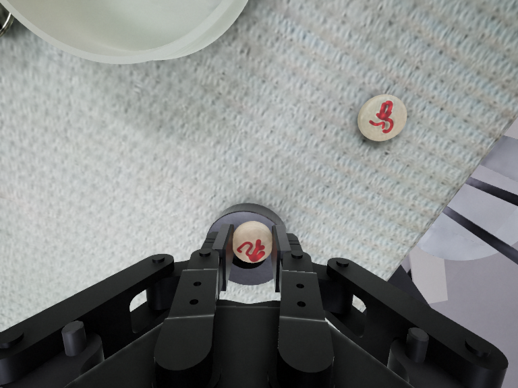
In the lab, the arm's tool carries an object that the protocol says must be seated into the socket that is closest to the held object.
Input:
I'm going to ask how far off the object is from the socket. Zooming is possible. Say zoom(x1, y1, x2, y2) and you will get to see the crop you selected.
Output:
zoom(200, 160, 320, 280)
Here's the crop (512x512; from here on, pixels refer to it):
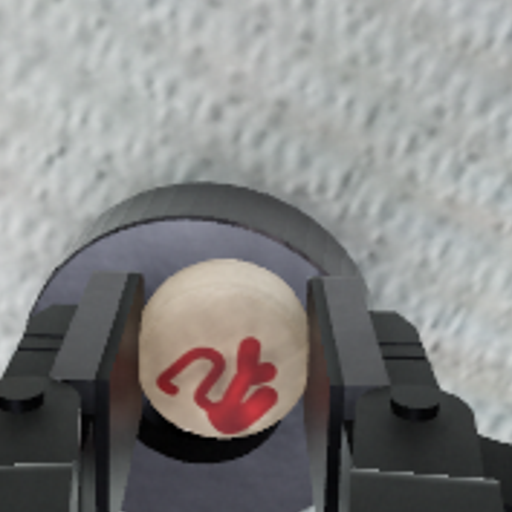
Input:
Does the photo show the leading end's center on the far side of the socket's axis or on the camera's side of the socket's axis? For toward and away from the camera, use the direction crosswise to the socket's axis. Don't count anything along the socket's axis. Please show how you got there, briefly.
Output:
Leading end at (225, 329), socket at (196, 384)
Gap along the axis ≈ 7.4 mm
Pushed straight in, it lands at (231, 307)
Its miss has a component of 84.5 px towards the camera
Scale that way ≈ 5.69 px/mm
Offset = 84.5 / 5.69 = 14.9 mm
Answer: Camera's side
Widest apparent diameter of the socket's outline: 185 px
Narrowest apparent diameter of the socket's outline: 159 px
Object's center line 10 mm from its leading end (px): (223, 365)
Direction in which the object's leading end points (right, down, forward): [0.00, -0.33, 0.94]
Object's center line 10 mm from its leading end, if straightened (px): (215, 363)
